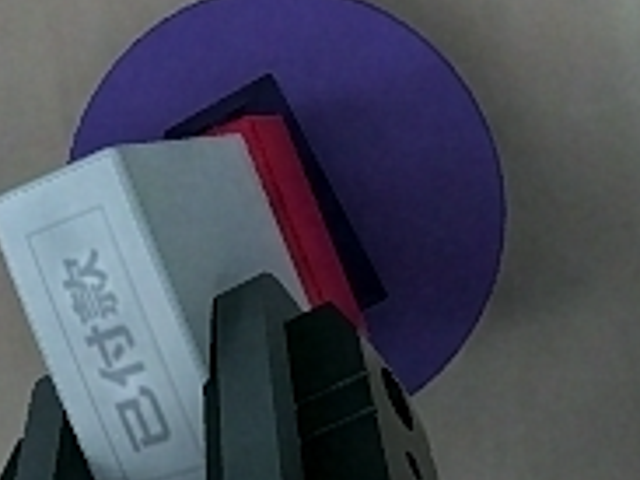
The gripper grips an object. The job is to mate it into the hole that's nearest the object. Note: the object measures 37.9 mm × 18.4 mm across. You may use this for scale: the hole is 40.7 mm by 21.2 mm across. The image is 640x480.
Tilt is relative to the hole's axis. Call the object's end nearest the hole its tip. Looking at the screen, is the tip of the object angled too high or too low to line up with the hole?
Too high

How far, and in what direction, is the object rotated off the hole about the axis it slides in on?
6 degrees clockwise

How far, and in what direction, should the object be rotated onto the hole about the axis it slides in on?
6 degrees counterclockwise

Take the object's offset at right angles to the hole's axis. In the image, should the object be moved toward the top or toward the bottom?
Top

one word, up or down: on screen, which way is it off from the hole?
down

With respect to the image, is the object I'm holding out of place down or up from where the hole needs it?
down
